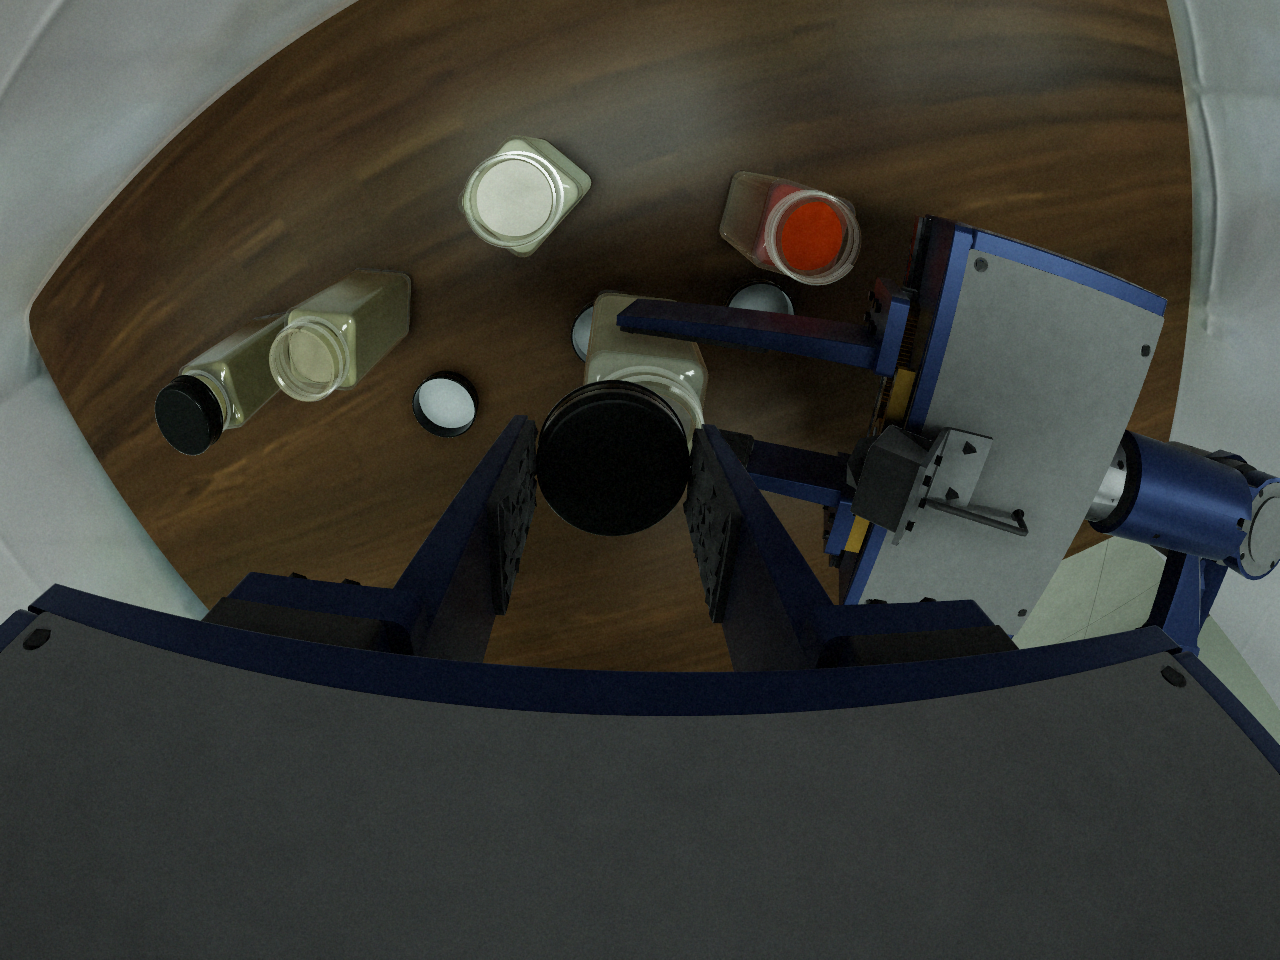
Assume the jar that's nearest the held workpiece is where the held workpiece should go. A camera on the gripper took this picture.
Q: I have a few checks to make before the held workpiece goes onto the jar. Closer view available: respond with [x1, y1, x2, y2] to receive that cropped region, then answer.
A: [410, 250, 770, 610]
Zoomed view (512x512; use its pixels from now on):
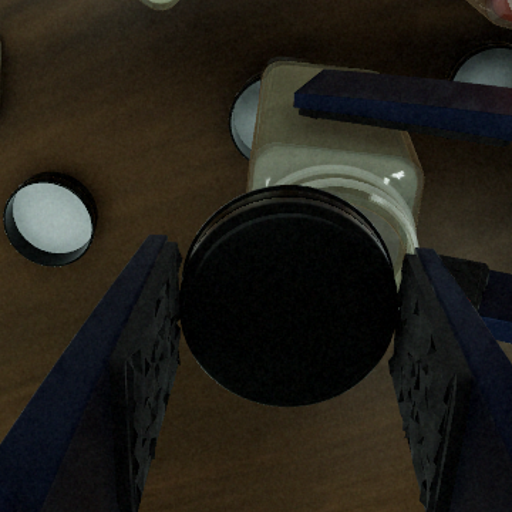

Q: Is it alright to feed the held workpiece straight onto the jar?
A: Not yet. Swing the held workpiece's rear end 10° further from the camera, pivoting on its leading end. Shift the held workpiece 9 mm to the right and 4 mm further from the camera. Then push it straight on.

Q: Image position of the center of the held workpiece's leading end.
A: (288, 288)

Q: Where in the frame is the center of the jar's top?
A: (333, 272)

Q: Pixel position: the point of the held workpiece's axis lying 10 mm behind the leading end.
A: (288, 307)

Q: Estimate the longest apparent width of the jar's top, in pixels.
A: 168

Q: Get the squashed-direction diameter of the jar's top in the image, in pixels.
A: 145

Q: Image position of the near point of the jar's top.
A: (331, 194)

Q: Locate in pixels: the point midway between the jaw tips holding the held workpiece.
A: (288, 309)

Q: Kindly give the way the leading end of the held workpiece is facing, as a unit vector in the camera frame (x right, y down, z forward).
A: [-0.05, -0.39, 0.92]

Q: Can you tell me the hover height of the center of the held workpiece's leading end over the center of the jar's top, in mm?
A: 13

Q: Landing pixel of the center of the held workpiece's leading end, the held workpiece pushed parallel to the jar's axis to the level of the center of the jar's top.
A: (288, 256)
